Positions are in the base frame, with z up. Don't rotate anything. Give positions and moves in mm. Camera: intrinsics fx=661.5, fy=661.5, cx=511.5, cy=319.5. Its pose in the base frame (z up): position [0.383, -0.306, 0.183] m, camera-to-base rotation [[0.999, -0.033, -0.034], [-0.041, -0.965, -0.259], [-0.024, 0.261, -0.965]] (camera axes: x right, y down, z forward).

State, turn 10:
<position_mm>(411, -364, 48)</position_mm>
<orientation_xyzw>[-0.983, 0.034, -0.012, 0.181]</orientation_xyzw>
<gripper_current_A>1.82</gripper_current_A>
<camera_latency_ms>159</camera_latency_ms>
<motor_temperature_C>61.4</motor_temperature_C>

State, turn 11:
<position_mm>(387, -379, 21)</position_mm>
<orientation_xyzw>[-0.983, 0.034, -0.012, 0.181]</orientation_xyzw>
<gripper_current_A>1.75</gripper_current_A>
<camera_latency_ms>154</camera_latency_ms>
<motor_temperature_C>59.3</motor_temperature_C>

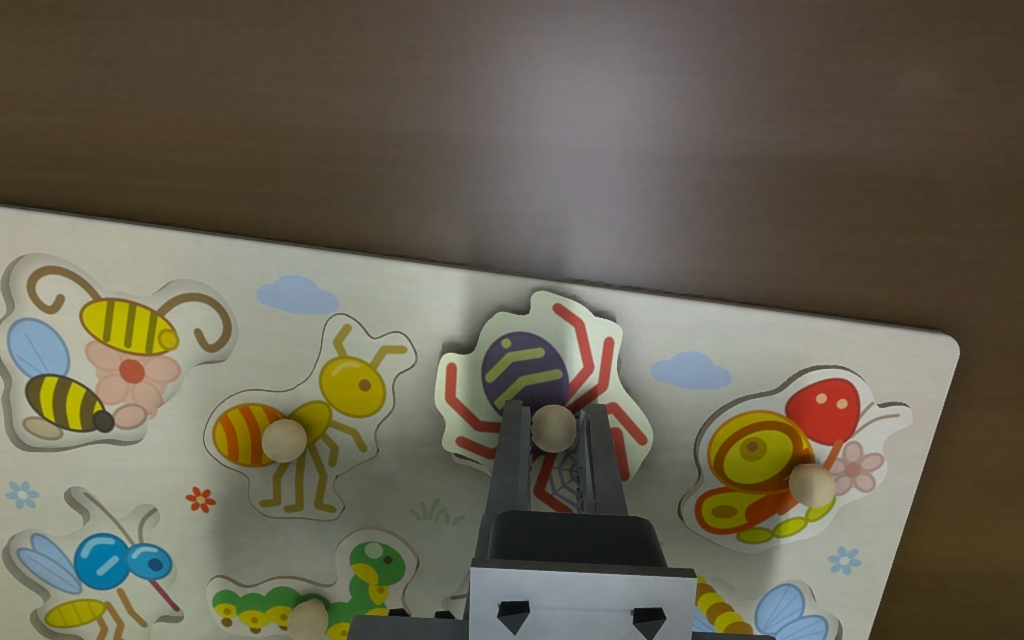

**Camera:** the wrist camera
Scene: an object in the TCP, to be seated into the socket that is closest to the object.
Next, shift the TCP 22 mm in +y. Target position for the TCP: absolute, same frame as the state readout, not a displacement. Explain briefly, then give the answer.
Now at (387, -379, 21)
Move by (0, 22, 0)
x: 387 + 0 = 387
y: -379 + 22 = -357
z: 21 + 0 = 21
Answer: (387, -357, 21)
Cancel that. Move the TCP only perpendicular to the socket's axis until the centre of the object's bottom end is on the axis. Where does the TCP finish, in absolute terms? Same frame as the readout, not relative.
(388, -391, 21)
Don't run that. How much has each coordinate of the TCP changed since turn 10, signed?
(-24, -15, -27)
